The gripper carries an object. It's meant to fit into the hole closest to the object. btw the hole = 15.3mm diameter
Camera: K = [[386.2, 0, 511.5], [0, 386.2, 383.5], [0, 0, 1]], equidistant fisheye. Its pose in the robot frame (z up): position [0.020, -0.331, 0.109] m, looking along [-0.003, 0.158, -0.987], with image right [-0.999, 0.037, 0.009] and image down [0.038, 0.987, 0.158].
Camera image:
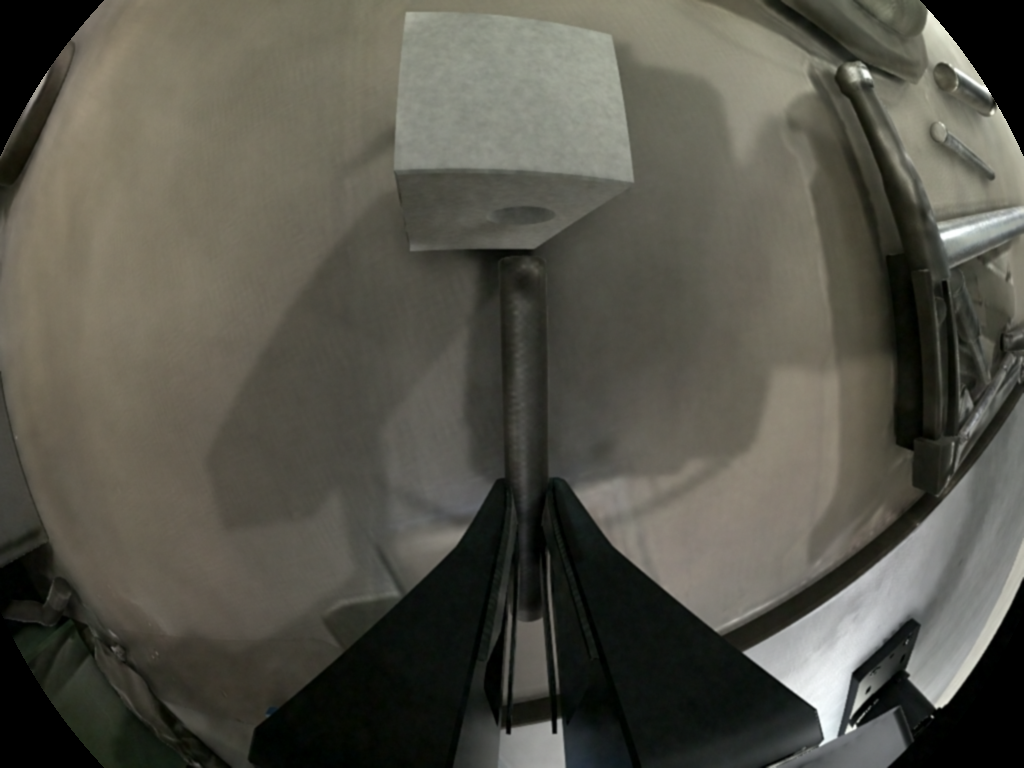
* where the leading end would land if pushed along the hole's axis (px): [520, 221]
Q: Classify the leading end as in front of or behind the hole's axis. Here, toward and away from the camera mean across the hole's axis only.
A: behind
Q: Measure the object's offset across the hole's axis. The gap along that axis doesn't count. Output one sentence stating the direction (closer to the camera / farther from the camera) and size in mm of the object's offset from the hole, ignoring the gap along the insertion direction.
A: The object is 4.3 mm farther from the camera.
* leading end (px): [522, 259]
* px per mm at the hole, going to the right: 4.5
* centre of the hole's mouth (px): [521, 216]
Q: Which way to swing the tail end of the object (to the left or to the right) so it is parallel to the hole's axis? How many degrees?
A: 1° right
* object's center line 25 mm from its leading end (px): [524, 367]
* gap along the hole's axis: 9.1 mm
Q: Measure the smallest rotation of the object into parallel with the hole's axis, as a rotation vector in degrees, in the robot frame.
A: [0, 0, 1]
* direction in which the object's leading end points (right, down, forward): [-0.03, -0.99, -0.15]
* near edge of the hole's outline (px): [520, 206]
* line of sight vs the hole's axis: 74°
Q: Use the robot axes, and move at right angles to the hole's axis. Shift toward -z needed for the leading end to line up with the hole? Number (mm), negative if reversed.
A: -4.3
